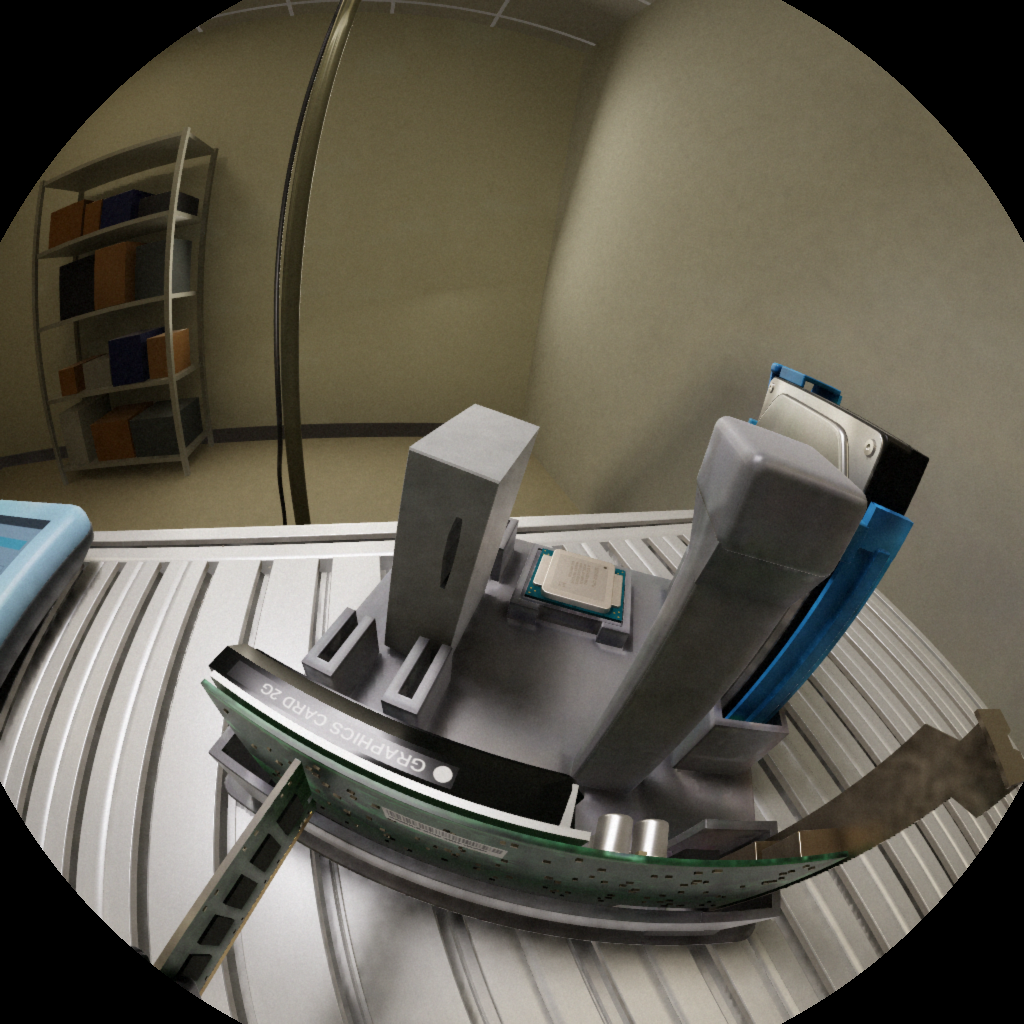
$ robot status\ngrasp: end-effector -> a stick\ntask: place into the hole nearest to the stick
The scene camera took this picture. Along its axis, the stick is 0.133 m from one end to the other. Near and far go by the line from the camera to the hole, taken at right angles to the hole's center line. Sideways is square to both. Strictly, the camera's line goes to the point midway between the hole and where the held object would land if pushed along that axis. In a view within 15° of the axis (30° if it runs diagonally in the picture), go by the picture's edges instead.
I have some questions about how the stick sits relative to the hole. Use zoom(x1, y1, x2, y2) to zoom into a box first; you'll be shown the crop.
zoom(110, 404, 730, 1024)
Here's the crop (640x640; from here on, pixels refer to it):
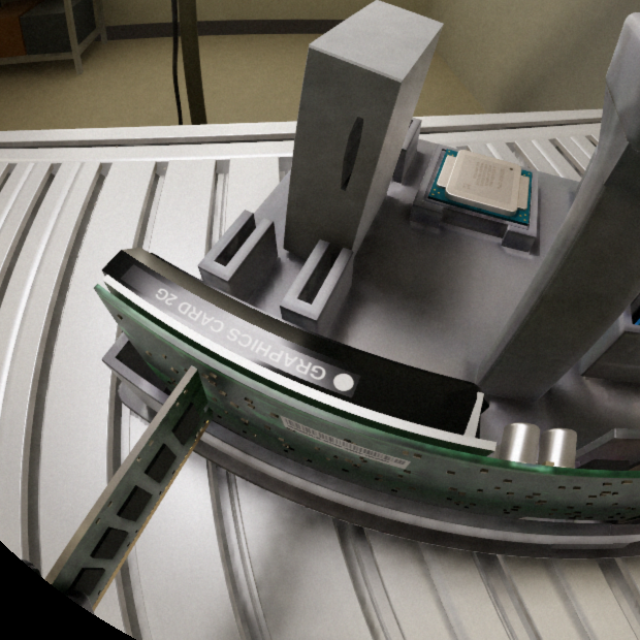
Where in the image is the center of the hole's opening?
(350, 156)
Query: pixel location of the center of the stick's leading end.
(203, 395)
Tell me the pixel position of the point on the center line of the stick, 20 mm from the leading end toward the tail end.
(158, 464)
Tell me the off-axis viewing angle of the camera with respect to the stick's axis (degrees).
76°
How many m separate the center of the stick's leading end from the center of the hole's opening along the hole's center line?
0.0862 m
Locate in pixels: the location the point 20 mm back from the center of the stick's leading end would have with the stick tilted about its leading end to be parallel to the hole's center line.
(159, 465)
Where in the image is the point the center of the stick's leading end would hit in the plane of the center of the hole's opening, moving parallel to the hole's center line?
(347, 173)
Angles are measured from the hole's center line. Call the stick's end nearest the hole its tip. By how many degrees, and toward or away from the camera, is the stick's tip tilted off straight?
5 degrees, away from the camera.
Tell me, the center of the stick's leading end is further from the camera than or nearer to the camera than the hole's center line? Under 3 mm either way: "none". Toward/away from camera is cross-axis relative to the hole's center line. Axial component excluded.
Further
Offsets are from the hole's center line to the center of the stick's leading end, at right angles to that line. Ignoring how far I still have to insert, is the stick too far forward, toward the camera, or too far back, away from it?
It's too far back.
